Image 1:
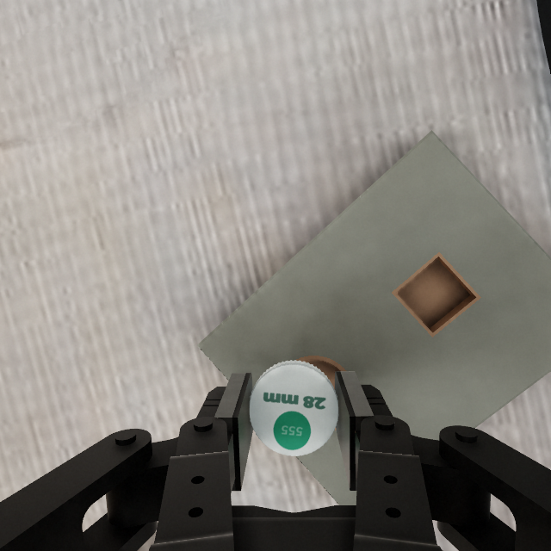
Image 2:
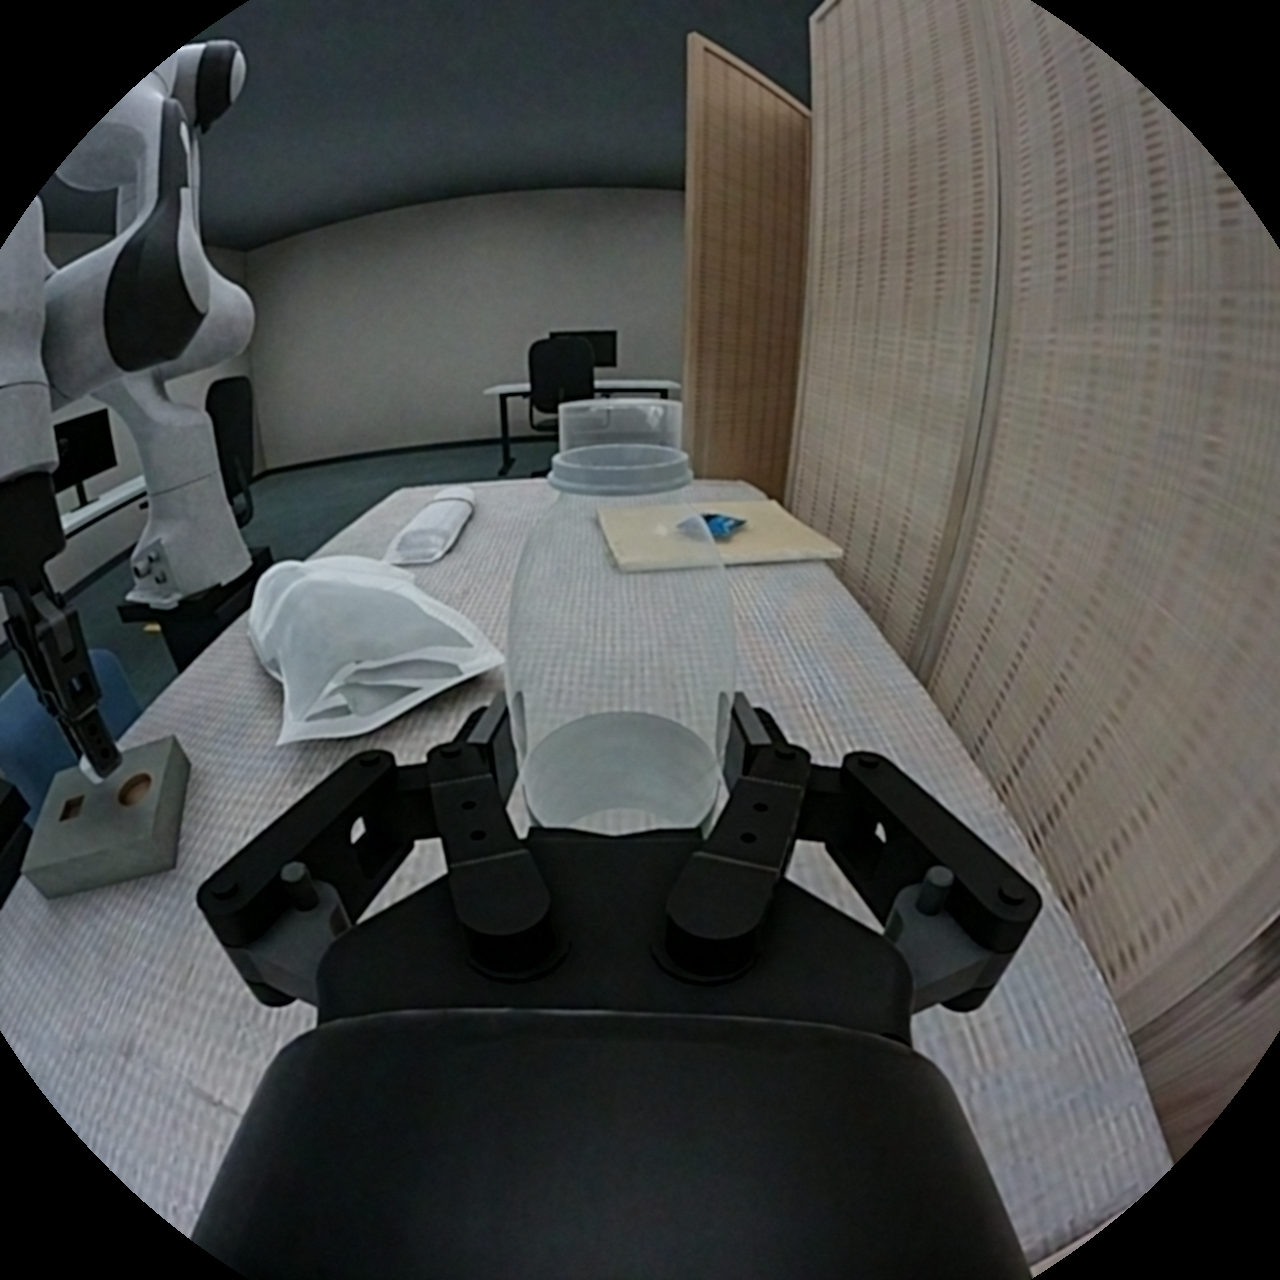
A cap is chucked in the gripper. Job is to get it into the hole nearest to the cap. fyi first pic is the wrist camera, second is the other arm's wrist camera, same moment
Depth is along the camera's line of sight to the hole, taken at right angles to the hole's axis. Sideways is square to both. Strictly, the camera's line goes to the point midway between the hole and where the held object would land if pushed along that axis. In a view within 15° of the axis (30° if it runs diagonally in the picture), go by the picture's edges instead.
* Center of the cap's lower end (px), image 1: (293, 403)
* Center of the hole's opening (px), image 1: (315, 395)
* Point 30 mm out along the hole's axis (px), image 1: (310, 425)
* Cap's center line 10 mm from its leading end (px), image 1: (293, 407)
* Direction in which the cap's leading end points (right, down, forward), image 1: [0.04, 0.16, 0.99]
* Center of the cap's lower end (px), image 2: (105, 763)
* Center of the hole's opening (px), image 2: (134, 789)
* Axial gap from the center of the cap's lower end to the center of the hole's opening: 32 mm
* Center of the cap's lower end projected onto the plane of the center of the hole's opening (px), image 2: (130, 800)
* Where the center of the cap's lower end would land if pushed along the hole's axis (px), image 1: (301, 375)
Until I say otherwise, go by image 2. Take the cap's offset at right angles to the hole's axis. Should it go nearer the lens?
No
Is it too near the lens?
Yes
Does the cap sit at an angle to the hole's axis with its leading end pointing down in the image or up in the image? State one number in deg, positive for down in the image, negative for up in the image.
-15
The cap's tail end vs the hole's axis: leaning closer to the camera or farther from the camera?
Farther
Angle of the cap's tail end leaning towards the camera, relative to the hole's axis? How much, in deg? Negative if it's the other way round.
-3
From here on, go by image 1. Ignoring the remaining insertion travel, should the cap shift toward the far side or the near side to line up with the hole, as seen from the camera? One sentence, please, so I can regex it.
It should shift toward the far side.
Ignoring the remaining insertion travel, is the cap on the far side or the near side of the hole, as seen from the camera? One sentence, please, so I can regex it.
It is on the near side.
